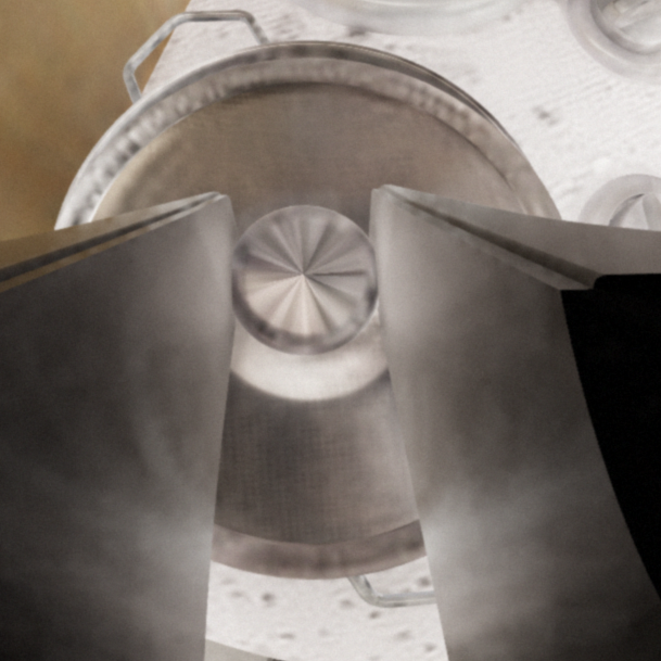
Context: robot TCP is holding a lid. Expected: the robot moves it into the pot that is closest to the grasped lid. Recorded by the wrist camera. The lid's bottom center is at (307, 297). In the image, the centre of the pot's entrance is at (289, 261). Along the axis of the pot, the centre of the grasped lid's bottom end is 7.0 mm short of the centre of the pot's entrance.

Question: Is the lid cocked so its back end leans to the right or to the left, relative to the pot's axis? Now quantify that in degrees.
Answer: 3.7° right
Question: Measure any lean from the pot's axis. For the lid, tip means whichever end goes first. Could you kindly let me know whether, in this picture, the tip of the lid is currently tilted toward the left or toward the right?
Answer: The tip is tilted toward the left.
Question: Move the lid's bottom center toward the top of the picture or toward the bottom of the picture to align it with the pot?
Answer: Up
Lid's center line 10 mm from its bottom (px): (305, 285)
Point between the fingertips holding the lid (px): (296, 215)
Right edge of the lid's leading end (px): (579, 283)
